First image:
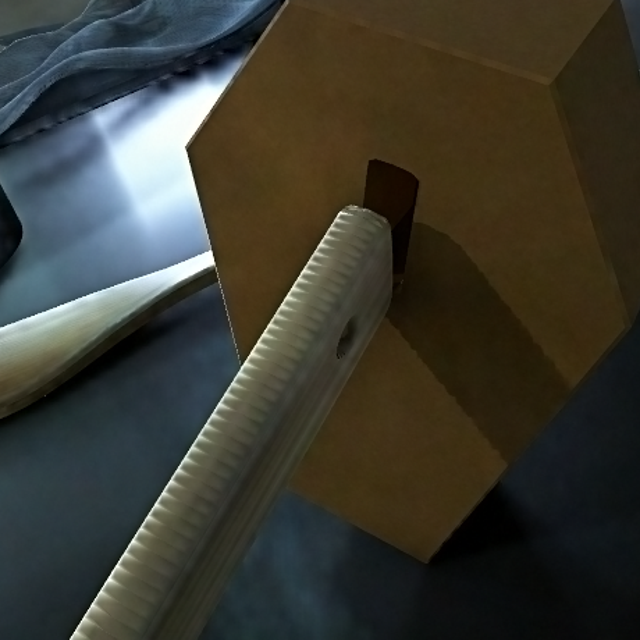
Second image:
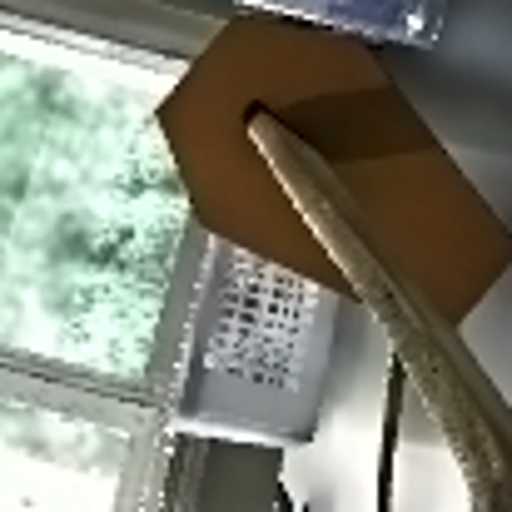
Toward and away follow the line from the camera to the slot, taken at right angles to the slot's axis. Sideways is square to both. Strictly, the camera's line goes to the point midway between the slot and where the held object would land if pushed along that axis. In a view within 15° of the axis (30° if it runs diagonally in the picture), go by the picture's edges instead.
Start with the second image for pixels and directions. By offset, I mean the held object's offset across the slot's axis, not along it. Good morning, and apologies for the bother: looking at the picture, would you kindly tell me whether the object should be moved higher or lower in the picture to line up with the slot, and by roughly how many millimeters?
Higher, by 1.4 mm

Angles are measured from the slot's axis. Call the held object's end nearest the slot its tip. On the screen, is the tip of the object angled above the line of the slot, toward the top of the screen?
Yes

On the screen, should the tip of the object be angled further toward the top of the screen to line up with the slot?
No

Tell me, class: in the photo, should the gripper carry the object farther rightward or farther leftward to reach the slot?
It should carry it farther leftward.

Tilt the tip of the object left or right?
Right

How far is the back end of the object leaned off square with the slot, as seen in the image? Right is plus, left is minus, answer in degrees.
11°
